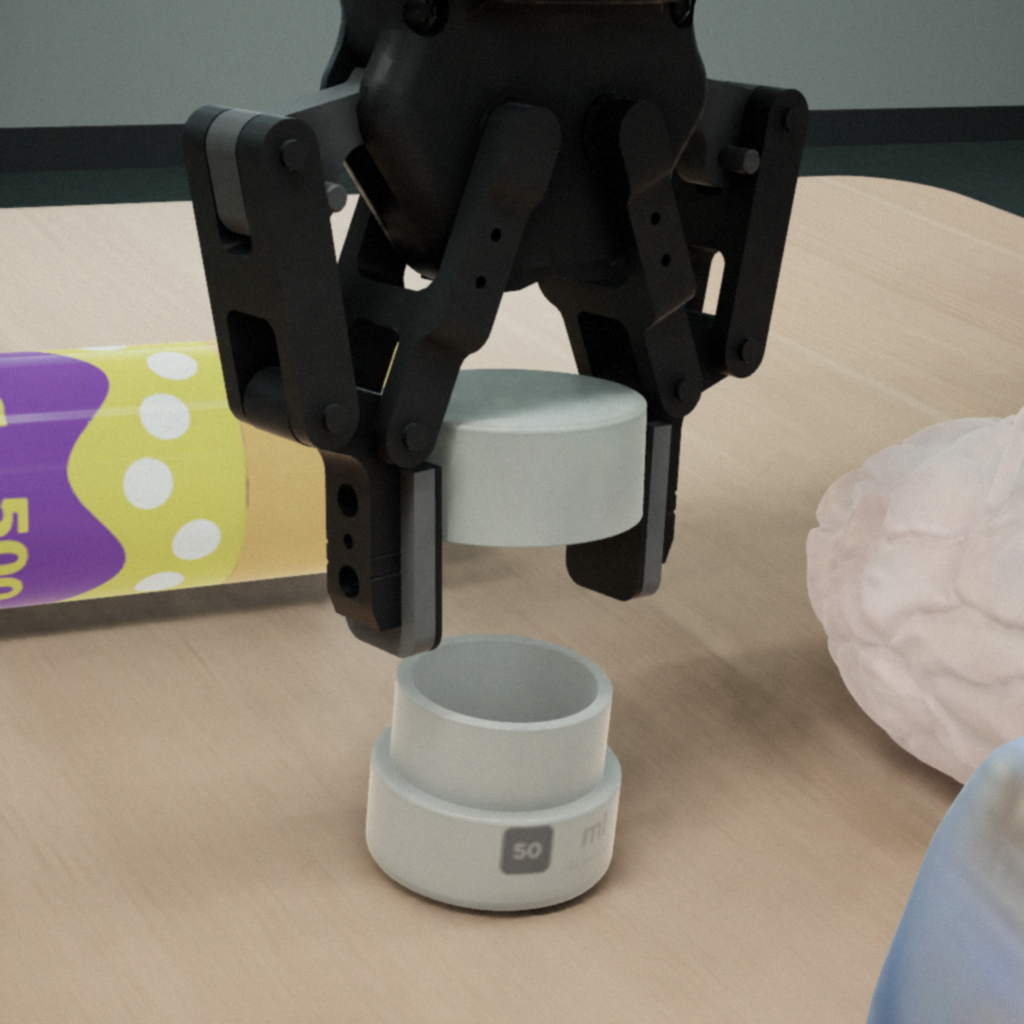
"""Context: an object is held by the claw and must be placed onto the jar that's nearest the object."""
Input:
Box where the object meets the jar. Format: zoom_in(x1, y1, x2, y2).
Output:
zoom_in(220, 330, 750, 860)
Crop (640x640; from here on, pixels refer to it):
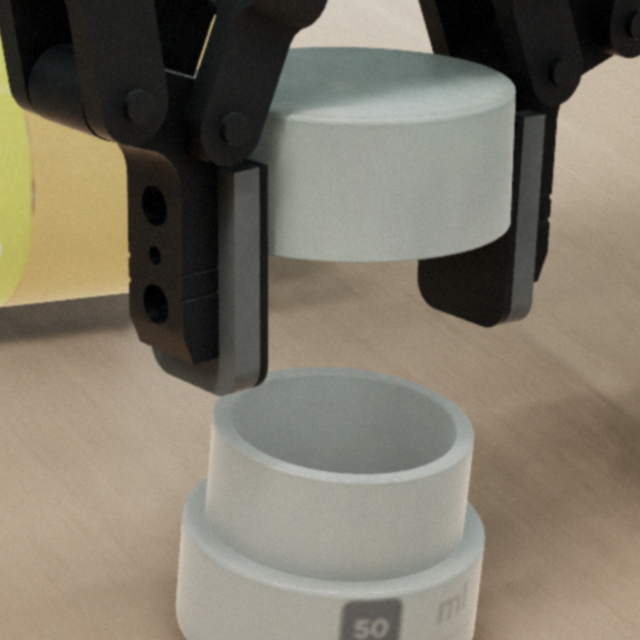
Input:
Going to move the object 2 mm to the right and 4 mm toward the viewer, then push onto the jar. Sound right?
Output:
No. Swing the object's upper end 4 degrees to the right and 6 degrees toward the viewer, pivoting on its bottom. Then make that move, and push it straight on.
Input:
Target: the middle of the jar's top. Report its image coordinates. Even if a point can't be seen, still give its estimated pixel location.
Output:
(343, 420)
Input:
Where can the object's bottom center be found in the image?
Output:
(348, 216)
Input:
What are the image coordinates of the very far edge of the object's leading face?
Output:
(353, 175)
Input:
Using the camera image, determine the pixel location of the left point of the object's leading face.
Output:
(186, 211)
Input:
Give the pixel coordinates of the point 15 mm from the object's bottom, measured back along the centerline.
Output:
(350, 128)
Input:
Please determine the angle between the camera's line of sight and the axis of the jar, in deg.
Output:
64
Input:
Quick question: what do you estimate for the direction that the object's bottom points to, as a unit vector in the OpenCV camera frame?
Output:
[-0.02, 0.96, 0.27]
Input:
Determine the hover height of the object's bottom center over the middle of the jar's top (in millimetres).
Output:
35
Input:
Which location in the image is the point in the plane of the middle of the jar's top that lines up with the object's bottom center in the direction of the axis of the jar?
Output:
(330, 408)
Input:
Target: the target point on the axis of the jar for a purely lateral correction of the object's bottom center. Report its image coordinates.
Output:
(362, 227)
